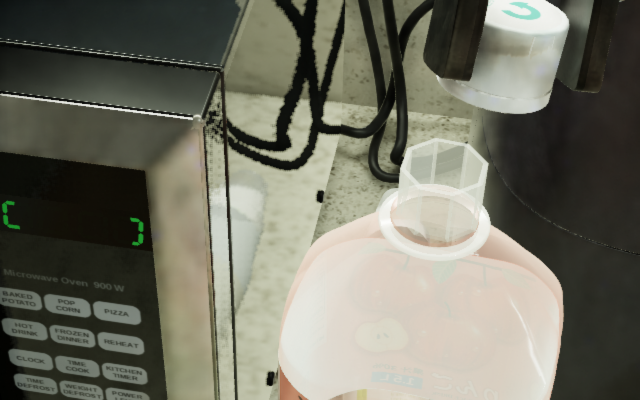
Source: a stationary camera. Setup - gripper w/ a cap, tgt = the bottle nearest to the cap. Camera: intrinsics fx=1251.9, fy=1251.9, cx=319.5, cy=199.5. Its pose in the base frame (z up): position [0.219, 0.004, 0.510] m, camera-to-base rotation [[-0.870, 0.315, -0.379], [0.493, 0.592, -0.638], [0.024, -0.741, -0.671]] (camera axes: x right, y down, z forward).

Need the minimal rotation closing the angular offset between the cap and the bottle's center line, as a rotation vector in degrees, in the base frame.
[-5, 13, 0]
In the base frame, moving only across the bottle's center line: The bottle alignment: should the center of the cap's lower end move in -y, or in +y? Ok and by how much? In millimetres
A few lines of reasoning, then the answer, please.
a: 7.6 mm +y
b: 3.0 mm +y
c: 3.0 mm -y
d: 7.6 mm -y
Move right ≈ -10.1 mm, along [-0.77, 0.63, 0.00]
Move away from the camera ≈ -4.4 mm, along [-0.63, -0.77, 0.00]
y: -10.1 × 0.63 + -4.4 × -0.77 = -3.0 mm
Answer: c
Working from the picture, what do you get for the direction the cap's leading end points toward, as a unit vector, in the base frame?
[0.22, 0.08, -0.97]
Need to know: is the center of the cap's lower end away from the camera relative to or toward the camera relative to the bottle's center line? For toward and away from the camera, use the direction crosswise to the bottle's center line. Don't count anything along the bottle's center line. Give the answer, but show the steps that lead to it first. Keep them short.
Leading end at (492, 87), bottle at (444, 166)
Gap along the axis ≈ 26.1 mm
Pushed straight on, it lands at (481, 160)
Its miss has a component of 10.1 px away from the camera
Scale that way ≈ 2.27 px/mm
Offset = 10.1 / 2.27 = 4.4 mm
Answer: Away
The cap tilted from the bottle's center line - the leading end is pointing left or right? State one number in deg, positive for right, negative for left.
-7
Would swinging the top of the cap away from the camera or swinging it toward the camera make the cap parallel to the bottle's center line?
Toward
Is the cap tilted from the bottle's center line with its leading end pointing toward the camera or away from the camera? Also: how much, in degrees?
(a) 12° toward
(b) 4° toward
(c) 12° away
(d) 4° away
a
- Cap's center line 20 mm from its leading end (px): (511, 19)
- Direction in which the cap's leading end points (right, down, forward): [-0.17, 0.84, 0.52]
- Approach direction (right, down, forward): [-0.02, 0.74, 0.67]
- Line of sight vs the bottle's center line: 50°
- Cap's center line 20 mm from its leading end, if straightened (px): (501, 25)
